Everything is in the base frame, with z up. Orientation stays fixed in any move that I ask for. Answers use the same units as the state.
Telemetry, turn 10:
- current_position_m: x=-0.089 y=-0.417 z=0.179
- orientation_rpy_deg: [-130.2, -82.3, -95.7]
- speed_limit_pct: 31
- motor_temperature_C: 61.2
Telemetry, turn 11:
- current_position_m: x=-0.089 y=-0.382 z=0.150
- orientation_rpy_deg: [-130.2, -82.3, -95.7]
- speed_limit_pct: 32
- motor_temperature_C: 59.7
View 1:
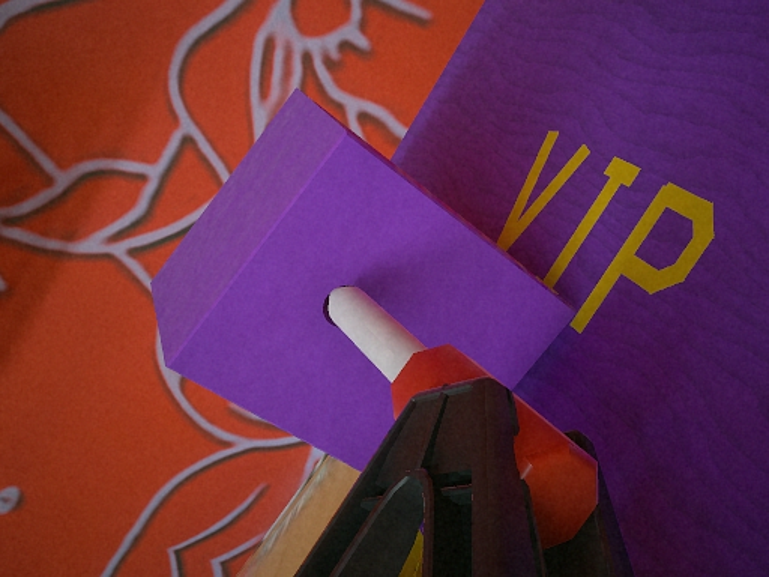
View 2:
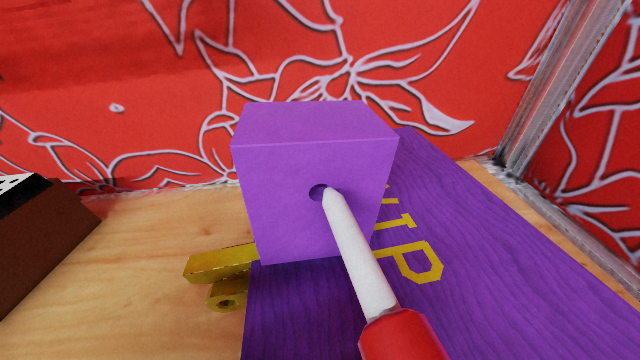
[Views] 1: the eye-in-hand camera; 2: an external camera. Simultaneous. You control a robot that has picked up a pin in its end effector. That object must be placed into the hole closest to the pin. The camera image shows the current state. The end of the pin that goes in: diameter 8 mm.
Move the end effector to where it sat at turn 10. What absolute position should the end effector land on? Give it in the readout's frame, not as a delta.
x=-0.089 y=-0.417 z=0.179
